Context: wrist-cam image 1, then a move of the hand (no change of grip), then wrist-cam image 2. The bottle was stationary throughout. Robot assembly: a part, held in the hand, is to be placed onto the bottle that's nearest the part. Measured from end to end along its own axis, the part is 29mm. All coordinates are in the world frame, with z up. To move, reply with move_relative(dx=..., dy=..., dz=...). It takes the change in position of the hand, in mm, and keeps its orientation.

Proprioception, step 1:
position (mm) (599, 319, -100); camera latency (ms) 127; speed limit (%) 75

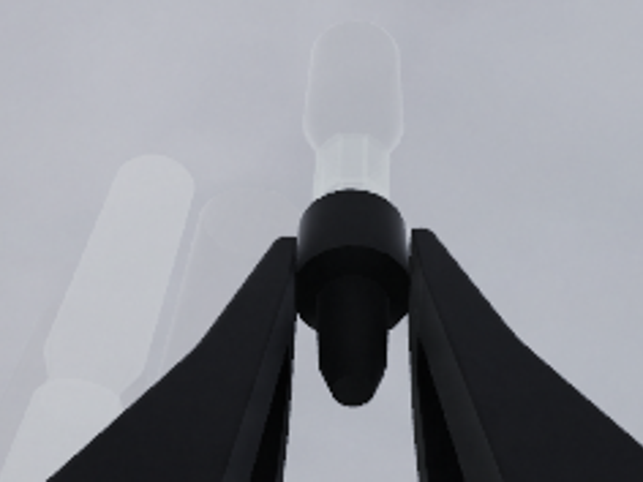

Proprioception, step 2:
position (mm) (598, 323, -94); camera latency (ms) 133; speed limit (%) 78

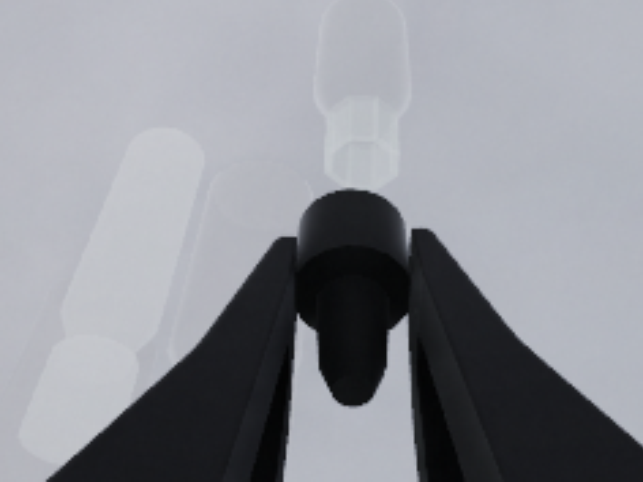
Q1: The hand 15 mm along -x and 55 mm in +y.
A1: move_relative(dx=-15, dy=55, dz=0)

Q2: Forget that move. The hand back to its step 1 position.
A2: move_relative(dx=1, dy=-4, dz=-6)

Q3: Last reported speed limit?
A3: 78%
